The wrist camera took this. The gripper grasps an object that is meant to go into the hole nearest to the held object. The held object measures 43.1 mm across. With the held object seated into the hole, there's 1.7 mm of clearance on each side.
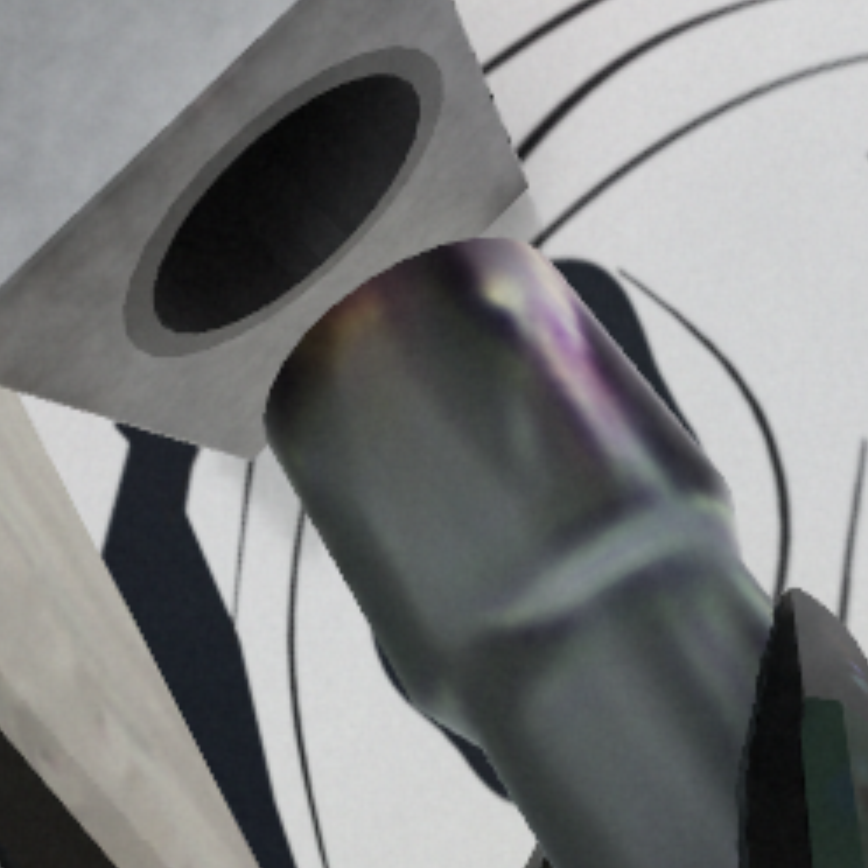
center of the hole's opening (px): [293, 208]
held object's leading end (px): [417, 363]
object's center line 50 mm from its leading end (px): [640, 694]
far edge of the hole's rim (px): [334, 252]
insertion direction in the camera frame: [-0.68, -0.66, 0.31]
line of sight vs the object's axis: 59°
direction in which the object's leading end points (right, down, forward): [-0.49, -0.65, 0.58]
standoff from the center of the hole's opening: 28 mm
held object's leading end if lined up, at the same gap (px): [431, 350]
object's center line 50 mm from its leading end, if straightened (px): [704, 660]
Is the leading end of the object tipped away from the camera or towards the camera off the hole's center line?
away
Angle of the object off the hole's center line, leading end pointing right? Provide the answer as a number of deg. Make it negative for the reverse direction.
8
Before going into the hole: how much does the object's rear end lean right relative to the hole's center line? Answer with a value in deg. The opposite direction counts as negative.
-8
